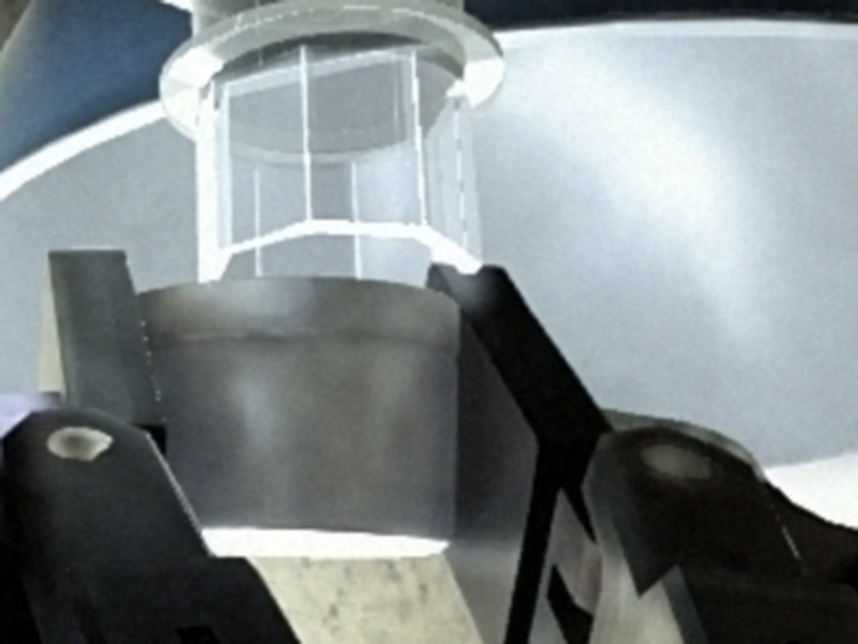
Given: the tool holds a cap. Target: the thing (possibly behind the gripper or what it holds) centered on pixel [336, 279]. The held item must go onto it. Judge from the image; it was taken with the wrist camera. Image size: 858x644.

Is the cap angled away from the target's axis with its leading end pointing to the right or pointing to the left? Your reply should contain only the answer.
right
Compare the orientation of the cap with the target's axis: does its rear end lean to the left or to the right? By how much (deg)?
left, 2°
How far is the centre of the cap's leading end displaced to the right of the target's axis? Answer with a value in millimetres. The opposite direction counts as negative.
-4.9
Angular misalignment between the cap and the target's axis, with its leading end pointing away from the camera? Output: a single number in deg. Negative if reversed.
-10
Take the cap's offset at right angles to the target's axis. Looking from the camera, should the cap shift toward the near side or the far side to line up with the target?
Far side
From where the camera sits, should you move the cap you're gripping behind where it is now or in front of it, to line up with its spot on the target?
Behind
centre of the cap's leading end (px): (283, 309)
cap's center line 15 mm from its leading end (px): (284, 471)
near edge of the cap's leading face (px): (279, 273)
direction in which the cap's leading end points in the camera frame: [0.03, -0.98, 0.20]
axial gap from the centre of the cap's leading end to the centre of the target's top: 4.0 mm
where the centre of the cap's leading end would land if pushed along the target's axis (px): (282, 269)
